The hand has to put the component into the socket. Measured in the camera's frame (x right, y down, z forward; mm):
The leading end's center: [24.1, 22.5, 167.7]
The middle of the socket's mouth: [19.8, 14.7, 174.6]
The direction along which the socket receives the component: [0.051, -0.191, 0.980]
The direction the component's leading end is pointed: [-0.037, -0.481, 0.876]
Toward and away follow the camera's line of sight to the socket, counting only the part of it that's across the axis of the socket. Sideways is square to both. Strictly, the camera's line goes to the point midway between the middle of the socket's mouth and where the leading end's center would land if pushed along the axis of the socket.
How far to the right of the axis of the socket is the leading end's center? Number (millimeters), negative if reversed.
+3

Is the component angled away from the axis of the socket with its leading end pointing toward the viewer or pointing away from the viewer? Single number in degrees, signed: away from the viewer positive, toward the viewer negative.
-18

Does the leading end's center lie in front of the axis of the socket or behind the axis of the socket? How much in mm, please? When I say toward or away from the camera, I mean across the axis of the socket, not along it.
Behind, 7 mm
